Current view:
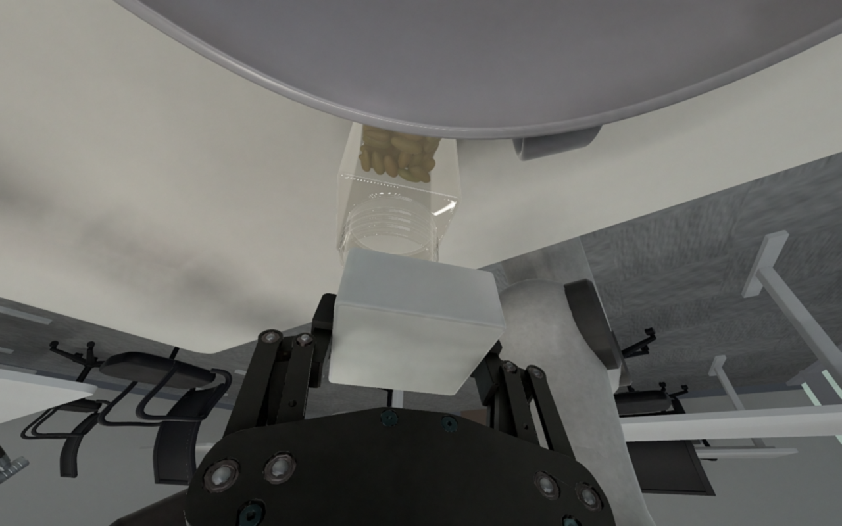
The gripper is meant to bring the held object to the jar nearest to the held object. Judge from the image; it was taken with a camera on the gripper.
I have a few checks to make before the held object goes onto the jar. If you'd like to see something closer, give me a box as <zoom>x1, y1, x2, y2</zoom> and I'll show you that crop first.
<zoom>230, 170, 520, 460</zoom>
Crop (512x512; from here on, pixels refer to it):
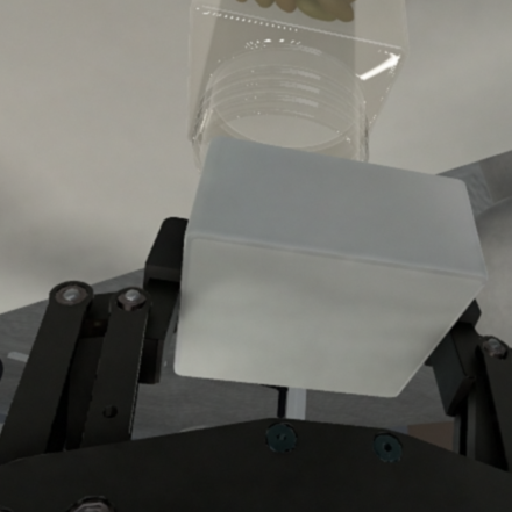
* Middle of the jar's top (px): (279,167)
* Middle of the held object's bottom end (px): (316,238)
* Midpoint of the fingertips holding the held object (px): (311,280)
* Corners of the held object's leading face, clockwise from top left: (210,132), (469,180), (389,311), (193,285)
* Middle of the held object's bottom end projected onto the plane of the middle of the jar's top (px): (319,176)
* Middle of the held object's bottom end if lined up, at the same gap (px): (273,230)
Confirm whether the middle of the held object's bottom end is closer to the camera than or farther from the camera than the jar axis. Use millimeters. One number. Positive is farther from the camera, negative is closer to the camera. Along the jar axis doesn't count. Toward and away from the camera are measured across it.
+2.7
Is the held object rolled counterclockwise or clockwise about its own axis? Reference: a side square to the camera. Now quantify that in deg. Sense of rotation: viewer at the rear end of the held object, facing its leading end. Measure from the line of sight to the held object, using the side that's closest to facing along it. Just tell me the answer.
11° clockwise
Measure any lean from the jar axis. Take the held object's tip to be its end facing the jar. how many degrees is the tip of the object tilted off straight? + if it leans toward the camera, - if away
-11°
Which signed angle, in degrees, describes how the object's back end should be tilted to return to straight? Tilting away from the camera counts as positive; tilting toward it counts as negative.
+11°
